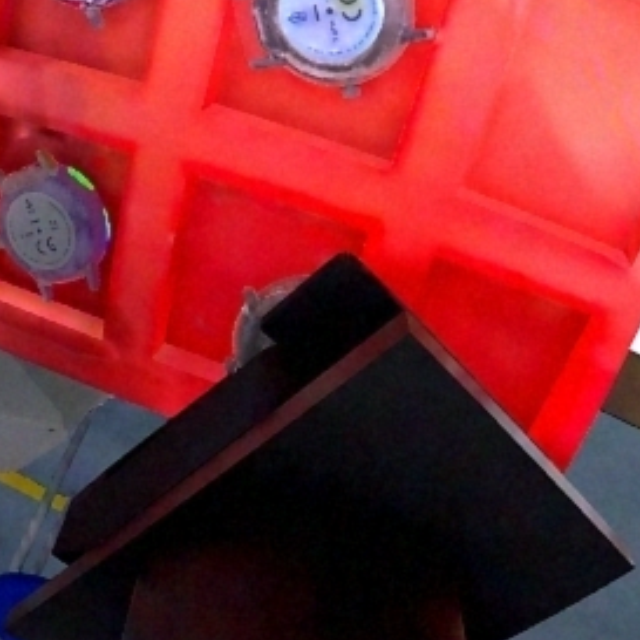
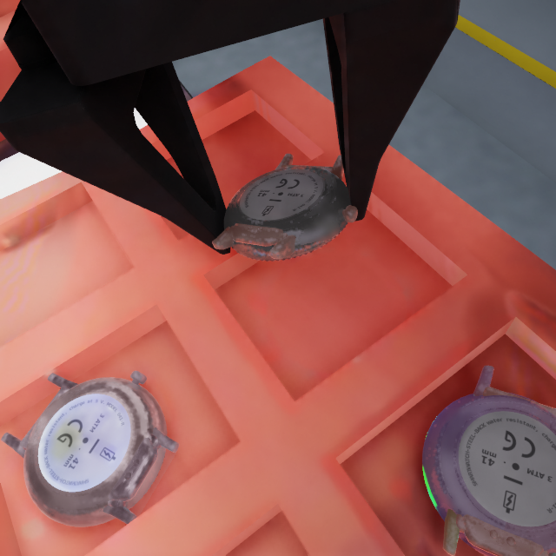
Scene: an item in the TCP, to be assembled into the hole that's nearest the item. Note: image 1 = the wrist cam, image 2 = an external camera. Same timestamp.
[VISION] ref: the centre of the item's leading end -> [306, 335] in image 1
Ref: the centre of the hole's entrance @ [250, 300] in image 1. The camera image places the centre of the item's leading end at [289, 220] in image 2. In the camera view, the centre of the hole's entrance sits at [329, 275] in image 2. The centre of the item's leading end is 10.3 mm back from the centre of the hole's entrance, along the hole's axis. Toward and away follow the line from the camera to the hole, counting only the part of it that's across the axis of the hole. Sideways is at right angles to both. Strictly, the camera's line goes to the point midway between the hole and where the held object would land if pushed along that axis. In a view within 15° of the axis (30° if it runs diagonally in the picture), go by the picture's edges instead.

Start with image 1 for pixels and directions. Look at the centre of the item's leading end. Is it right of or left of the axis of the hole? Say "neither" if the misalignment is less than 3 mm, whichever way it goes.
Right
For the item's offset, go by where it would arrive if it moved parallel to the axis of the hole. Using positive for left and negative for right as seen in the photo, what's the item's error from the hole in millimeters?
-19.6 mm
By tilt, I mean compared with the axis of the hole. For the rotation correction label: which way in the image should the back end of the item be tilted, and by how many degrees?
Left, 16.4°
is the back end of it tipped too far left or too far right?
right
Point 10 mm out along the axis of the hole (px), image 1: [241, 315]
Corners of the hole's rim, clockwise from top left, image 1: [187, 170], [371, 230], [306, 415], [151, 359]
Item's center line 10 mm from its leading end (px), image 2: [281, 196]
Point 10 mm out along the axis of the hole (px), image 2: [328, 257]
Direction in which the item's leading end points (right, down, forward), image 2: [0.26, 0.71, 0.66]
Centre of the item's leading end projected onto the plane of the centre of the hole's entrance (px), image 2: [292, 239]
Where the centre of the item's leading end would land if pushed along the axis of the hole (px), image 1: [313, 319]
